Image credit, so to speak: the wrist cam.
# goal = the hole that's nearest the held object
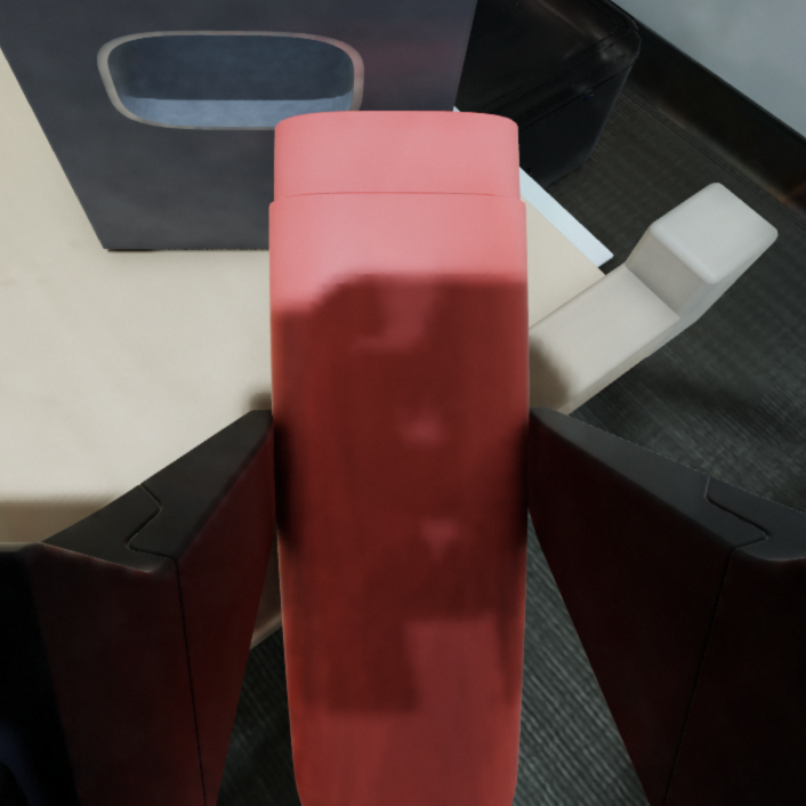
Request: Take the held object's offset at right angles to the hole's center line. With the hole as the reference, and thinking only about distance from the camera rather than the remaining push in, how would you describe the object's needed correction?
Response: Further from the camera

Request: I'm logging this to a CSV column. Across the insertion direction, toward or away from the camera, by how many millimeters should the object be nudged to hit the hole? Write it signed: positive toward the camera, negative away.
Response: -1.7

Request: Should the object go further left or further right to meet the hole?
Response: left

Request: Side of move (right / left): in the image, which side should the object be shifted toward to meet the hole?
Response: Left

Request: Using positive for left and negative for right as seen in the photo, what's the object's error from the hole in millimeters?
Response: -28.1 mm

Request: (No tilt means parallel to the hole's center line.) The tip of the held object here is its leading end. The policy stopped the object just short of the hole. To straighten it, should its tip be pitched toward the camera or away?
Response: Its tip should be pitched away from the camera.

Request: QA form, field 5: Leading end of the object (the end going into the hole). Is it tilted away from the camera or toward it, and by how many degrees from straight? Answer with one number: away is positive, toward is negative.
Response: -20.1°

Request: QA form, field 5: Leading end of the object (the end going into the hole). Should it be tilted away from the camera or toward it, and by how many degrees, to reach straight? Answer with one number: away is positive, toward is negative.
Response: 20.1°
